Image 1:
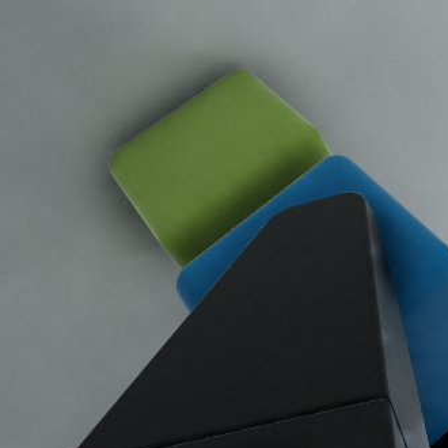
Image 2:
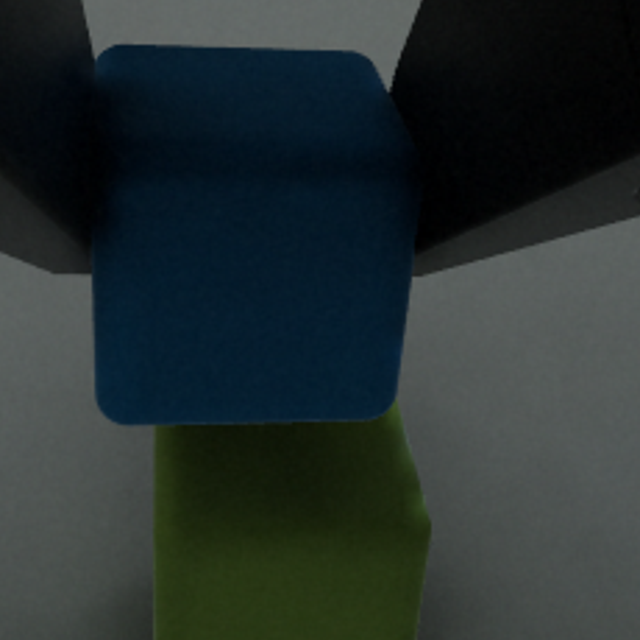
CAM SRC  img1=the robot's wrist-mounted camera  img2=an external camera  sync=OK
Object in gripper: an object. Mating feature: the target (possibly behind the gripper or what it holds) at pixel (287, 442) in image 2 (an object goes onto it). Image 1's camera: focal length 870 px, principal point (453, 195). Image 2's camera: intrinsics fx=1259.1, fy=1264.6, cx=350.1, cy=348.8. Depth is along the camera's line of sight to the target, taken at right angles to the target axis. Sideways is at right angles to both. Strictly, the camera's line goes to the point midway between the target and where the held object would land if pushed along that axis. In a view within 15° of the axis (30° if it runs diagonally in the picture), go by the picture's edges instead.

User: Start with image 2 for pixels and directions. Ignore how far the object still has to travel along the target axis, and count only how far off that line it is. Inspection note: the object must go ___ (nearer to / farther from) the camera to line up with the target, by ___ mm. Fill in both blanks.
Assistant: Farther from, 1.6 mm
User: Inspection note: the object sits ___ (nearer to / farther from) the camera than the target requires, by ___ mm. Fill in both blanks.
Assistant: Nearer to, 1.6 mm
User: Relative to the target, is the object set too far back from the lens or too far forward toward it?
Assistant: Too far forward toward the lens, 1.6 mm.
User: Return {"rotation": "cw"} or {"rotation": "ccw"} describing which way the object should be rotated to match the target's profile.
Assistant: {"rotation": "cw"}
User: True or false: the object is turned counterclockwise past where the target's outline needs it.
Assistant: True
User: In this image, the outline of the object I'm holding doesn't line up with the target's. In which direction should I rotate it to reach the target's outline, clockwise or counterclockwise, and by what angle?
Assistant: Clockwise, 2°.
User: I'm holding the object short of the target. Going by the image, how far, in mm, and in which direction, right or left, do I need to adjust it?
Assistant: 5.3 mm, right
